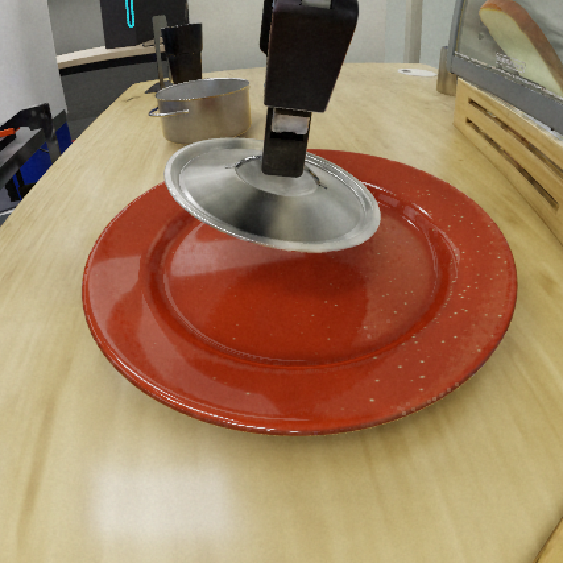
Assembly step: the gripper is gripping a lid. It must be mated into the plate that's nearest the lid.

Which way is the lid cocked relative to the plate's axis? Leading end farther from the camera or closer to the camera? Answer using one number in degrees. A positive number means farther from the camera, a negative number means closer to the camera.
0
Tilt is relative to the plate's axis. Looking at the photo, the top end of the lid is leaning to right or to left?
right
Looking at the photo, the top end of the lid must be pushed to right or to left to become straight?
left
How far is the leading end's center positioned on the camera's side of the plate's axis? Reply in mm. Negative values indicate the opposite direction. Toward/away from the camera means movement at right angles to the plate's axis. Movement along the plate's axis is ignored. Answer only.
-0.4
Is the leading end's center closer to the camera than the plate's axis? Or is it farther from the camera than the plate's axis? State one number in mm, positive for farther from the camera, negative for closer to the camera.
0.4
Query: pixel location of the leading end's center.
(273, 189)
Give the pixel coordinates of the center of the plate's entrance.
(298, 227)
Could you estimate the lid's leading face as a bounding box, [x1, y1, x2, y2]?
[176, 149, 366, 250]
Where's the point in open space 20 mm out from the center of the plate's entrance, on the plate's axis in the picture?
(297, 197)
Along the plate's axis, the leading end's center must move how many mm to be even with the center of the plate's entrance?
25.3 mm
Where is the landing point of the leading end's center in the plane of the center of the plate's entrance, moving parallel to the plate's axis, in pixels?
(275, 227)
